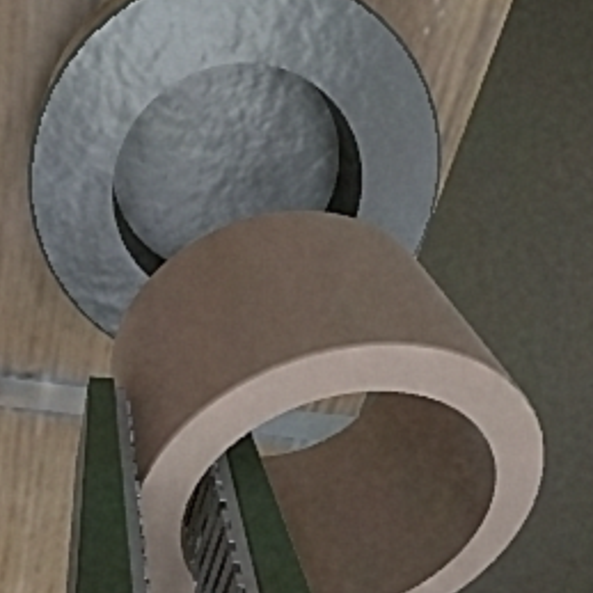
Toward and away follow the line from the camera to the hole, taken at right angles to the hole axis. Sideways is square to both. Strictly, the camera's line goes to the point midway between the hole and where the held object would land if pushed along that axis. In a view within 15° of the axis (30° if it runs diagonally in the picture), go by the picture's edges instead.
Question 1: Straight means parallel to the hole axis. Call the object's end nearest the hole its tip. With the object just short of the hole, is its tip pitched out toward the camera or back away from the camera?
Out toward the camera
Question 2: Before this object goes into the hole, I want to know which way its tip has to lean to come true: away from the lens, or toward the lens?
Away from the lens
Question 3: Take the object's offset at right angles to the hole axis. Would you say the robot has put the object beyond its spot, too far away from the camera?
Yes
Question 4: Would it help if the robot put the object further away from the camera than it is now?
No
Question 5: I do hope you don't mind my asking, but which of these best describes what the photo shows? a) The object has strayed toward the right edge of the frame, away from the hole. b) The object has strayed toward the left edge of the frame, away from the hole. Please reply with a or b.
b
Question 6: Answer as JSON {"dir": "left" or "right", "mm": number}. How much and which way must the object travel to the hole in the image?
{"dir": "right", "mm": 8}
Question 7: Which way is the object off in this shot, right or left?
It's off to the left.
